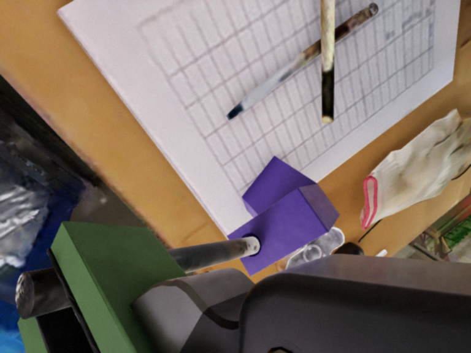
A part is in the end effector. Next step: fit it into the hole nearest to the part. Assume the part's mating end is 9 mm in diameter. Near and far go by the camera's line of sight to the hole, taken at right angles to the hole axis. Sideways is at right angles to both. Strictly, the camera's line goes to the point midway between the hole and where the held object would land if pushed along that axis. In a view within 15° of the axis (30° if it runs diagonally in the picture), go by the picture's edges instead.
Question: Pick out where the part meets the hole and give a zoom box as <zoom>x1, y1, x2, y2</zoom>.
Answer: <zoom>200, 180, 300, 280</zoom>
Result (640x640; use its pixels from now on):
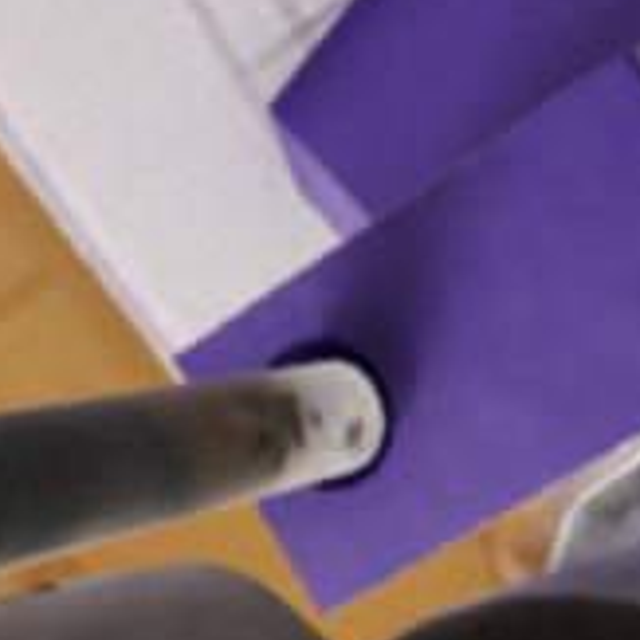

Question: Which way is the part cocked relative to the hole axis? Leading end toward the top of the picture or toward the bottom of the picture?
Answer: down

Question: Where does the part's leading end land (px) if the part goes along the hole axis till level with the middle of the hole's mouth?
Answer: [349, 407]

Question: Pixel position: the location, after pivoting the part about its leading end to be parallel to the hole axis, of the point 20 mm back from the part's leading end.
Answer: [226, 483]

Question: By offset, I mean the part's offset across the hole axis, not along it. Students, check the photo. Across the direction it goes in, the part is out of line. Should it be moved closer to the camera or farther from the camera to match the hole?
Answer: Farther

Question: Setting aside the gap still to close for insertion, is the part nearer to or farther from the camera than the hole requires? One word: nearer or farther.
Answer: nearer

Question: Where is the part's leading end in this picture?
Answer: [335, 416]

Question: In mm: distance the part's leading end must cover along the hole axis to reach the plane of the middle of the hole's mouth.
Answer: 2.9 mm

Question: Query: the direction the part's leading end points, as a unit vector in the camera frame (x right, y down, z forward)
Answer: [0.51, 0.12, 0.85]

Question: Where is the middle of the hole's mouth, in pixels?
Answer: [323, 414]
